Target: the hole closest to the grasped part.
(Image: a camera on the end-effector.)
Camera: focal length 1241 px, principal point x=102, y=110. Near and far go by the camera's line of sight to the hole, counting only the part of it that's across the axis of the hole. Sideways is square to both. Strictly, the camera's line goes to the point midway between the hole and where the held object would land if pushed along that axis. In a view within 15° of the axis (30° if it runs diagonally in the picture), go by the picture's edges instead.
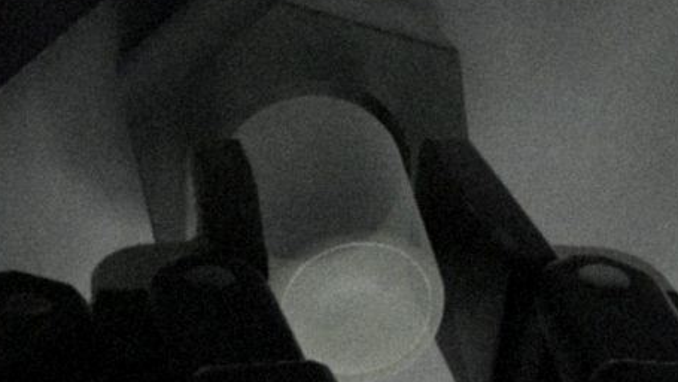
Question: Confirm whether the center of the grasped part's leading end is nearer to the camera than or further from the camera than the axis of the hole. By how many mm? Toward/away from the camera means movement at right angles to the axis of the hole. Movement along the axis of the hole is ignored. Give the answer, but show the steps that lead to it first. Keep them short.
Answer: Leading end at x=308, y=180, hole at x=308, y=176
Gap along the axis ≈ 4.7 mm
Pushed straight in, it lands at x=301, y=166
Its miss has a component of 12.4 px nearer to the camera
Scale that way ≈ 5.95 px/mm
Offset = 12.4 / 5.95 = 2.1 mm
Answer: 2.1 mm nearer
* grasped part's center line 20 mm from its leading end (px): x=332, y=248
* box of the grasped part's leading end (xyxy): [216, 94, 401, 260]
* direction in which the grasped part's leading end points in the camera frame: [0.00, -0.39, 0.92]
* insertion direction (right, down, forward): [-0.06, -0.39, 0.92]
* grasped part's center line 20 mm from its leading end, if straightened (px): x=341, y=247
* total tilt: 4°
